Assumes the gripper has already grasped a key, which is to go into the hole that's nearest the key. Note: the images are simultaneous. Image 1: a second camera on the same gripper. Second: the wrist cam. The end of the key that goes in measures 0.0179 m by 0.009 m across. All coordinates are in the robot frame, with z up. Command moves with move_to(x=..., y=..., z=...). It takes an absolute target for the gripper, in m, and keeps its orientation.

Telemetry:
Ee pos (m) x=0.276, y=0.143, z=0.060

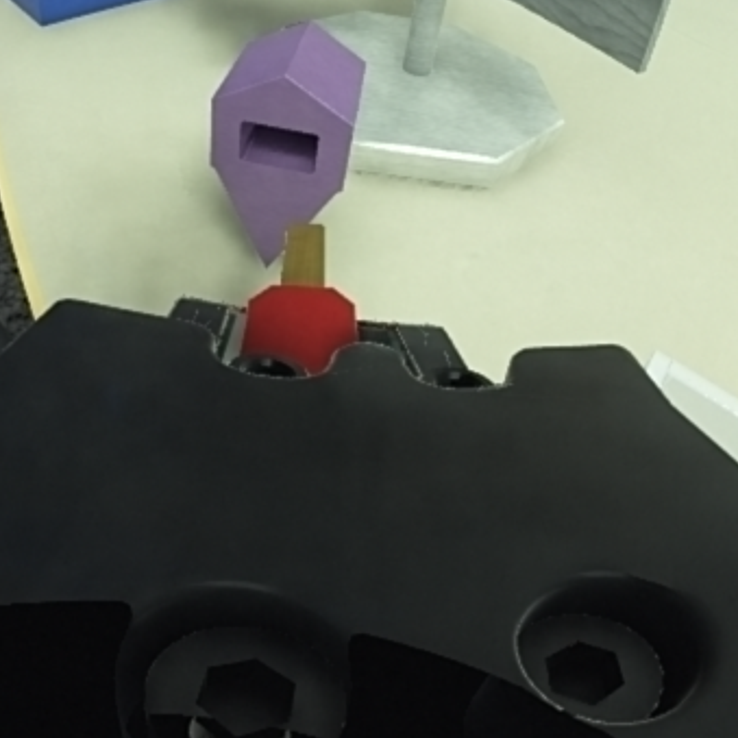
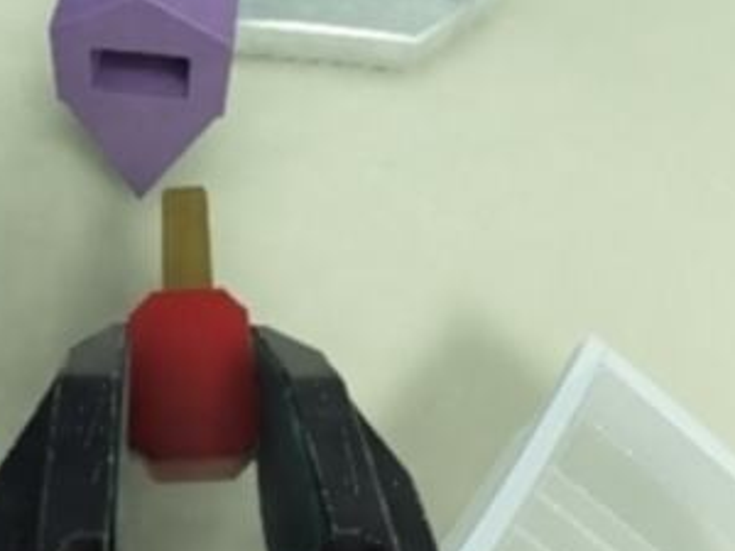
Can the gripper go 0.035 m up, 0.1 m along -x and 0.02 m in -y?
move_to(x=0.176, y=0.123, z=0.095)
